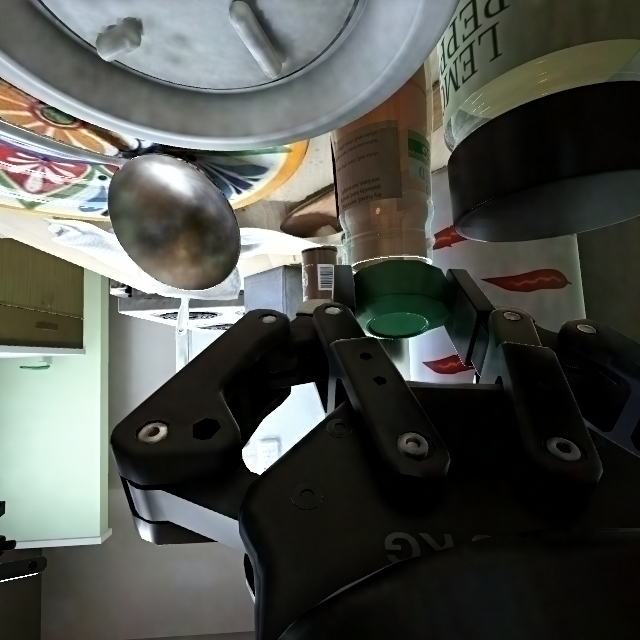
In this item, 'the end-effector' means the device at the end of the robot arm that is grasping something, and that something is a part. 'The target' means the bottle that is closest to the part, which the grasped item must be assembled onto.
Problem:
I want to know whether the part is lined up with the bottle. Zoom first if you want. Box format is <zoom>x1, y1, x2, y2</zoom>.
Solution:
<zoom>330, 210, 490, 370</zoom>
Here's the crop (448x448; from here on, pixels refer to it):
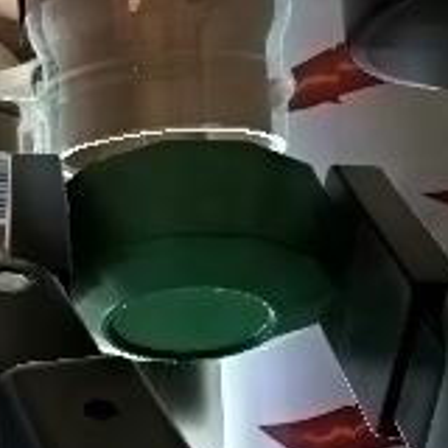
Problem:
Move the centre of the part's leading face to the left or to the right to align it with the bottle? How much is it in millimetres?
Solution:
1.8 mm left
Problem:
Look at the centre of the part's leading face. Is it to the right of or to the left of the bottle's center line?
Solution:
Right
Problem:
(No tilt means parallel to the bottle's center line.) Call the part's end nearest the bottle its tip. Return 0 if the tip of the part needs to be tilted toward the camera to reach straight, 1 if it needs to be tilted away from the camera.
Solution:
0
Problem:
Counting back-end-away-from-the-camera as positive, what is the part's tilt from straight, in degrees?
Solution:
-21 degrees
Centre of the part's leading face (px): (183, 218)
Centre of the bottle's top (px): (166, 158)
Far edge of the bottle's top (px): (168, 181)
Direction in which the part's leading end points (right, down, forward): [0.03, -0.90, 0.44]
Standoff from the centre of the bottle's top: 9.1 mm
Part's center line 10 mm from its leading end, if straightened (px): (187, 286)
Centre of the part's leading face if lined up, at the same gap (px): (170, 219)
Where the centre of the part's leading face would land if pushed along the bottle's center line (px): (179, 156)
